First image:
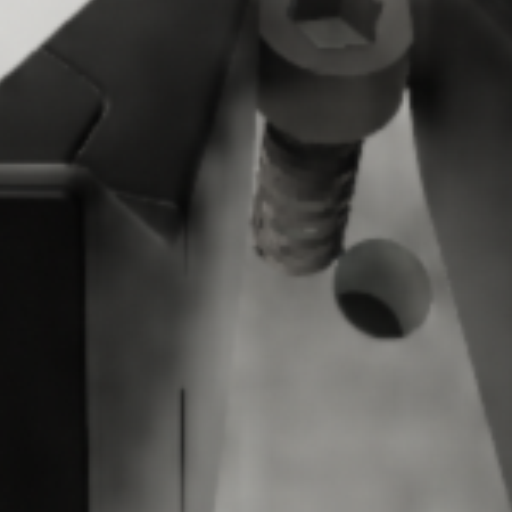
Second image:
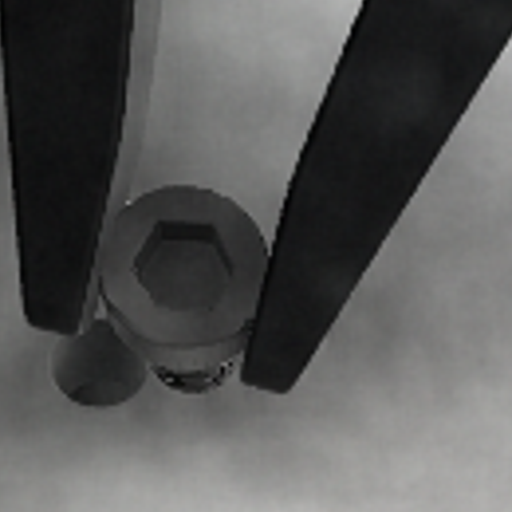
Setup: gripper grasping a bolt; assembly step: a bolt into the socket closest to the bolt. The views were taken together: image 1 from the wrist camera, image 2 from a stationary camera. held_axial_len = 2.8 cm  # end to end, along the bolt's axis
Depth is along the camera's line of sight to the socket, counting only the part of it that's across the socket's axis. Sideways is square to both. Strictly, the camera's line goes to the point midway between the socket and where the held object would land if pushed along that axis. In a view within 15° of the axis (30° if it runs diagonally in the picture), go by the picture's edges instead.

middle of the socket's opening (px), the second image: [99, 362]
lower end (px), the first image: [296, 234]
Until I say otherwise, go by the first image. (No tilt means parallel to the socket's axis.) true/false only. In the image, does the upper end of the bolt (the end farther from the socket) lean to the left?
true
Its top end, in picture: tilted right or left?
left
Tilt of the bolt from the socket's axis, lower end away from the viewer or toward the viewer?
toward
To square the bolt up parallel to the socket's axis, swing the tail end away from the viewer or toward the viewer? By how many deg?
toward, 11 degrees
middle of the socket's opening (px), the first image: [383, 287]
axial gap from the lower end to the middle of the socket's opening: 0.94 cm
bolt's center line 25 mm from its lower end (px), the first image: [329, 39]
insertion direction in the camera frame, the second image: [-0.16, 0.35, 0.92]
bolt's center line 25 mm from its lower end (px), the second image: [185, 277]
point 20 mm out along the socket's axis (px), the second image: [90, 261]
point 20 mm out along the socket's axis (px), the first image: [426, 199]
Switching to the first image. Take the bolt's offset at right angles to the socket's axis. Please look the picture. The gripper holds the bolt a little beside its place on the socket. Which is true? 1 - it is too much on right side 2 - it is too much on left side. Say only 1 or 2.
2
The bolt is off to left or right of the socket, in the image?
Left
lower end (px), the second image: [193, 350]
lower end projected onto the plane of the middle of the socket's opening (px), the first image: [283, 273]
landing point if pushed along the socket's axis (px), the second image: [192, 393]
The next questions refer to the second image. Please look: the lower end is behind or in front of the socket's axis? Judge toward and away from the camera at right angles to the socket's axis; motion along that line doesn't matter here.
in front
